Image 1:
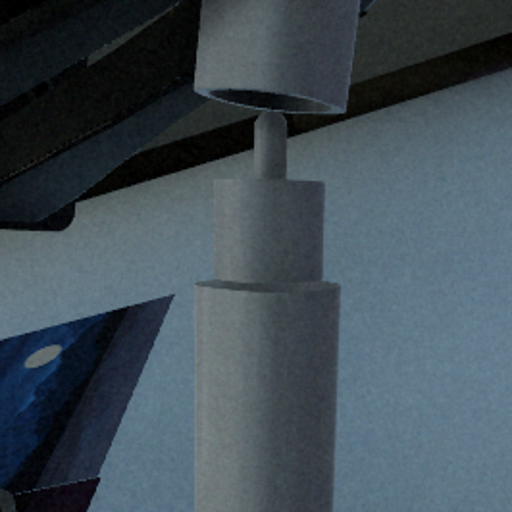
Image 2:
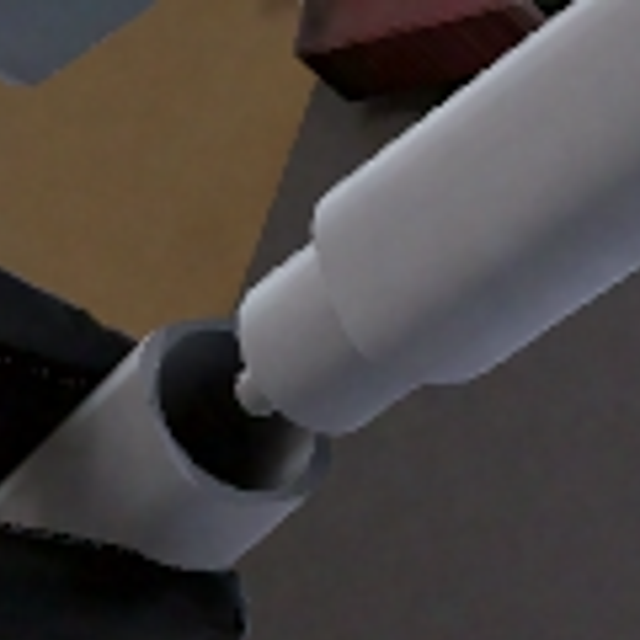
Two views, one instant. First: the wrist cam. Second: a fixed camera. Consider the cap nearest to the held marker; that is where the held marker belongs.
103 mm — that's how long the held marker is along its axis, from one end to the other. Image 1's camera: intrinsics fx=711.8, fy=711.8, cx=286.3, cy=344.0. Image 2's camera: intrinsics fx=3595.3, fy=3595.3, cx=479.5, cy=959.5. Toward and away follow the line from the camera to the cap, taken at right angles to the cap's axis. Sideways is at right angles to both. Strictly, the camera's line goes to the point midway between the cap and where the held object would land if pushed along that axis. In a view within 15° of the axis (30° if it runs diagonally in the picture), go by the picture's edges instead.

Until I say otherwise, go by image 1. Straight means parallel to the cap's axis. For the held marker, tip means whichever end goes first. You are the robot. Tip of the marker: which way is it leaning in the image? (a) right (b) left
b
